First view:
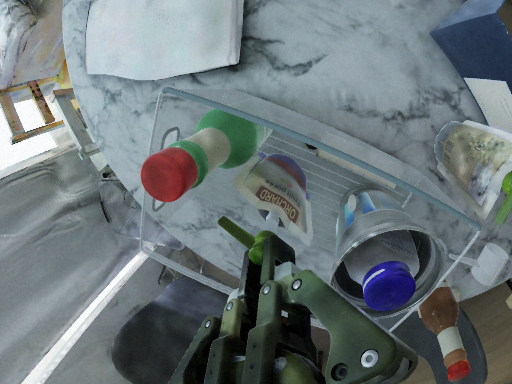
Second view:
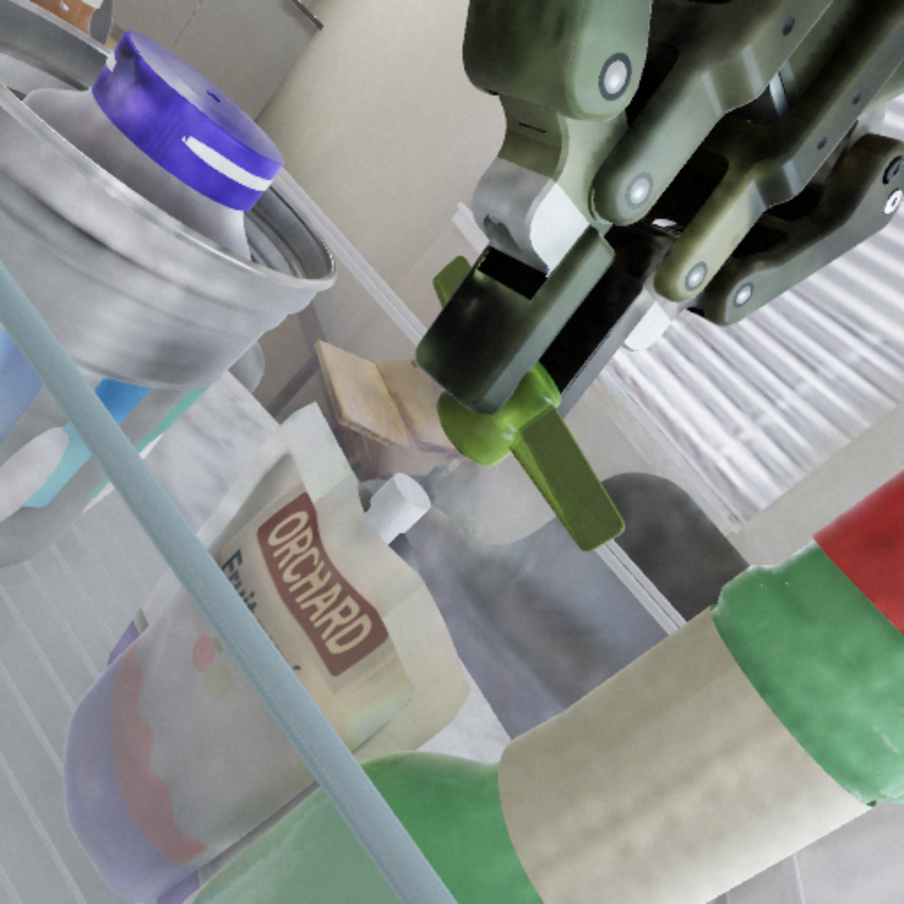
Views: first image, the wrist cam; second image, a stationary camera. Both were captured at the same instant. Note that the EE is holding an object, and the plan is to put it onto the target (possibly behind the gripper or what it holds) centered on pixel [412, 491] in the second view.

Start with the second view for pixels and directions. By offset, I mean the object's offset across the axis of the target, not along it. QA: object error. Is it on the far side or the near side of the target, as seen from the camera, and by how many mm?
Far side, 3.7 mm
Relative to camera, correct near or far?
Near
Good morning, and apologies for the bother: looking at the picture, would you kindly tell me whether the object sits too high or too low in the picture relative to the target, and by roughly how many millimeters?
Too high, by 1.4 mm
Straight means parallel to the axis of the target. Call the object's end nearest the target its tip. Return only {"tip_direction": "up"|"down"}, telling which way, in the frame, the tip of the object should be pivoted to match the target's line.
{"tip_direction": "down"}
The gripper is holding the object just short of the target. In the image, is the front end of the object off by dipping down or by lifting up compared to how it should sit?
up
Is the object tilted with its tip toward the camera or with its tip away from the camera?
It's tilted 5° with its tip away from the camera.
